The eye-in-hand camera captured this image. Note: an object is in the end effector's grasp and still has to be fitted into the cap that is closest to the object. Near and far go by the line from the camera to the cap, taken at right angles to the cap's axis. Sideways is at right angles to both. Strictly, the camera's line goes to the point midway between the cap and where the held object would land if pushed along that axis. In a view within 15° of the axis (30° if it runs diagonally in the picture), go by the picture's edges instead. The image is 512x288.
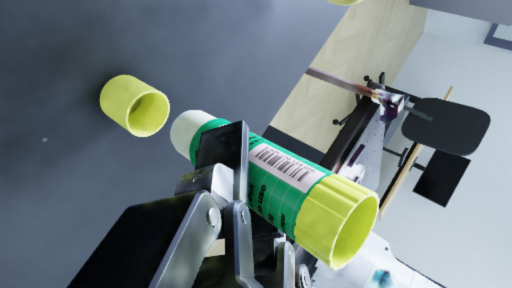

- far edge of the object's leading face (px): (203, 139)
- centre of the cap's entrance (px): (149, 114)
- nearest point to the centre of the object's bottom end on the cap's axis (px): (179, 133)
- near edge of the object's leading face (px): (173, 120)
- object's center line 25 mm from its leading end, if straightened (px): (220, 149)
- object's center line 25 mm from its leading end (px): (214, 145)
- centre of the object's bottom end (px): (189, 130)
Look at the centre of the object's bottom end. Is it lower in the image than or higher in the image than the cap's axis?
higher
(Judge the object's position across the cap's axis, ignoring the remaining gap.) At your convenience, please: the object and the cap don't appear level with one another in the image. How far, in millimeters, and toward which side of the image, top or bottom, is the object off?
Toward the top, 4.5 mm
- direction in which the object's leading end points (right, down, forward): [-0.67, -0.35, 0.65]
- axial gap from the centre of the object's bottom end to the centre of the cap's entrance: 28.2 mm
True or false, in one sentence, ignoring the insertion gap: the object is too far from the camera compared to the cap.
True, it is too far from the camera.
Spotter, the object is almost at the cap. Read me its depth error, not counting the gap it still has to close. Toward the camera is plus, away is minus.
-5.4 mm
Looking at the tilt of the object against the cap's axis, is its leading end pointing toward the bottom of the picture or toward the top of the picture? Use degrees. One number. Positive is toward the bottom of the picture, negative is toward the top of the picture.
0
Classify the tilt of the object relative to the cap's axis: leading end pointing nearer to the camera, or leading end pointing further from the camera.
further
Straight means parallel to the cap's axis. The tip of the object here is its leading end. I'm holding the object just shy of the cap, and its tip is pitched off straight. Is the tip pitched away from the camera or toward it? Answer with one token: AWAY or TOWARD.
AWAY
